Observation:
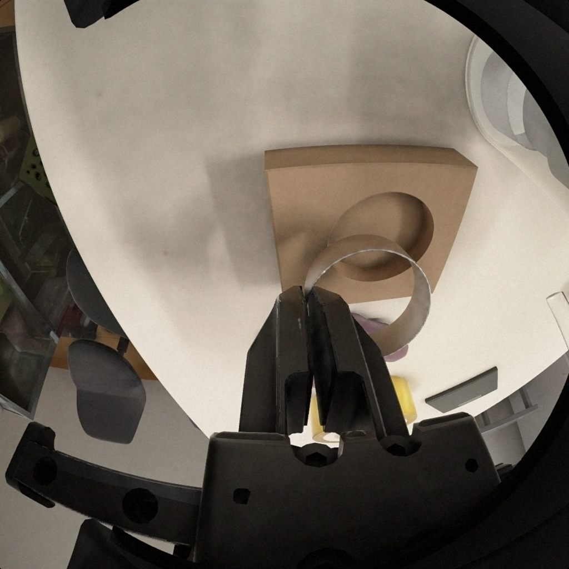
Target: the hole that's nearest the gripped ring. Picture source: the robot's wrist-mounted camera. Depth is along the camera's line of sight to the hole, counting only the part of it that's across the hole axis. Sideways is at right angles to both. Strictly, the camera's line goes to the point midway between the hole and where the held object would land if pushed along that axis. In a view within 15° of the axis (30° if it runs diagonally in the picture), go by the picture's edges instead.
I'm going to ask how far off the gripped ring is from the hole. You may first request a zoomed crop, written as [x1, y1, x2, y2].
[230, 130, 510, 410]
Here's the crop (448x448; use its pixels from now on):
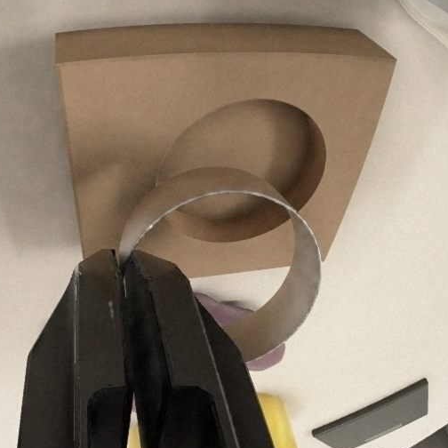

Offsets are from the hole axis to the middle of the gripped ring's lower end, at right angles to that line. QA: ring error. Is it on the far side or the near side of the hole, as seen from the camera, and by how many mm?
Far side, 3.7 mm

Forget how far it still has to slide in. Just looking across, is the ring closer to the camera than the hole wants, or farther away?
farther away

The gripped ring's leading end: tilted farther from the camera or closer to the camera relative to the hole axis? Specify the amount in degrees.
Farther, 22 degrees

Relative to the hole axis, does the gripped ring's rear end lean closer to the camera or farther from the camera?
Closer
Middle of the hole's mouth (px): [244, 179]
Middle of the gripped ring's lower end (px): [210, 255]
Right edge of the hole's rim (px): [325, 145]
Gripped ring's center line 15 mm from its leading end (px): [222, 285]
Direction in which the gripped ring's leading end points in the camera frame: [0.06, -0.44, 0.89]
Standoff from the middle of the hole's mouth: 17.3 mm
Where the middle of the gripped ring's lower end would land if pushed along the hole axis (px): [195, 209]
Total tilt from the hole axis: 22 degrees
